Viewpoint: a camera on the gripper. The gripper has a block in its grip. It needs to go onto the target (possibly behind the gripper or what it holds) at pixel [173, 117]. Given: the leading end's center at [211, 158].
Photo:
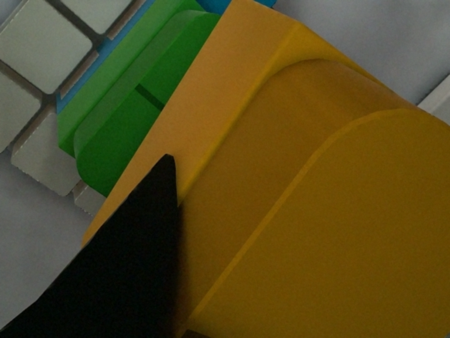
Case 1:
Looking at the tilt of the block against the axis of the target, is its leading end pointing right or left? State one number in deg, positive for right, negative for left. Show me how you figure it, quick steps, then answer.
Leading end at [211, 158]
50 mm back along its center line: [270, 325]
If it were straight, that would be at [336, 290]
The difference has a component of 62.7 px left
At about 7.57 px/mm, that's 62.7 / 7.57 = 8.3 mm
Its rear end leans asin(8.3 / 50) = 10° that way, so its leading end points right
Answer: 10

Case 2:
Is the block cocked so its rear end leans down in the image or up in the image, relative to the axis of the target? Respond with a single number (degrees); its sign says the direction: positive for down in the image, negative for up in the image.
4

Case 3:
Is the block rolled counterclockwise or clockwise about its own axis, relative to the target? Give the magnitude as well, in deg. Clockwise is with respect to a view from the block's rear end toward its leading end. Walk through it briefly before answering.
Across its leading end, its midline runs from [139, 263] to [296, 35]
Matched to the target, that would run from [118, 251] to [317, 54]
So it's rolled about 11° counterclockwise
Answer: 11° counterclockwise

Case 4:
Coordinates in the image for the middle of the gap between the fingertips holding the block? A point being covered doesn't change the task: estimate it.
[243, 202]

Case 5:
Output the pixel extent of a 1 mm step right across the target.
3.5

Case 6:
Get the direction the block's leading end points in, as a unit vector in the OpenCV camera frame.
[-0.17, -0.42, 0.89]

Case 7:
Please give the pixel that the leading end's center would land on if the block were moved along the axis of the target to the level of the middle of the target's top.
[175, 119]
